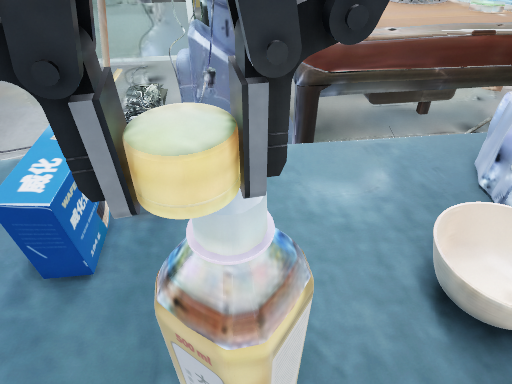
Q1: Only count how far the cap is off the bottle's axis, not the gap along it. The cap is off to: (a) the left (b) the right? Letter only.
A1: a
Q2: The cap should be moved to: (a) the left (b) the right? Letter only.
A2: b
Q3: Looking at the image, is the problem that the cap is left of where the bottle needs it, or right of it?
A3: It's left of it.
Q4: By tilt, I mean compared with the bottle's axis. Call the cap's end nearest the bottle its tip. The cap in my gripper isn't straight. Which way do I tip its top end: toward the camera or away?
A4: Toward the camera.
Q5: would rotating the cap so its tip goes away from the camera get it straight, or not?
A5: yes
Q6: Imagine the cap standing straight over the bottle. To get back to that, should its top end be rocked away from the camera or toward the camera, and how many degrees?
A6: Toward the camera, 2 degrees.
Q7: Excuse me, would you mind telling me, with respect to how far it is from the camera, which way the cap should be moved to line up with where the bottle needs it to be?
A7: Farther from the camera
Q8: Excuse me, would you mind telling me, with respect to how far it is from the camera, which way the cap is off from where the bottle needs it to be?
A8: Too near the camera
